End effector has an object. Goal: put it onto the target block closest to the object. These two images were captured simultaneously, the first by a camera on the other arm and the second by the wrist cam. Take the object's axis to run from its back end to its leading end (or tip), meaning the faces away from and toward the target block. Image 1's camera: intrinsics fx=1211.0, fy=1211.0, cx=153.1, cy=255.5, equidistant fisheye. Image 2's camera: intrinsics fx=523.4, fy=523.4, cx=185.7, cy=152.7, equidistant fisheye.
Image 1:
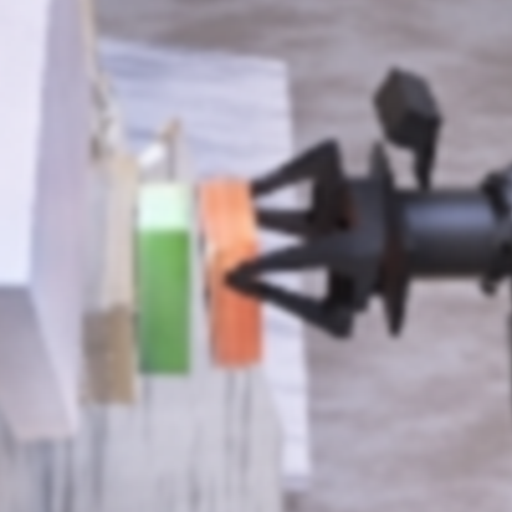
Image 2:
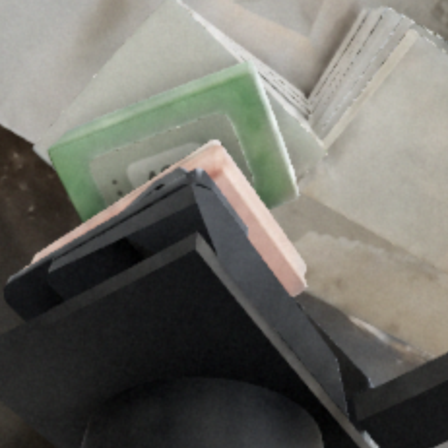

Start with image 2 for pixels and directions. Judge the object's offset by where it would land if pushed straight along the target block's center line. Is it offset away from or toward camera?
Away
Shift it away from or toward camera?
Toward
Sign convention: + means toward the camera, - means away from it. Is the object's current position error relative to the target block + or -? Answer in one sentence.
The error is -.
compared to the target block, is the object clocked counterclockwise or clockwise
counterclockwise
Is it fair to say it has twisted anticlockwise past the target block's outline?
Yes
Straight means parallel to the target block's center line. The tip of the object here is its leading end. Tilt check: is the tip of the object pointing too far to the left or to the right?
left
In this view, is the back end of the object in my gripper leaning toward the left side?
No
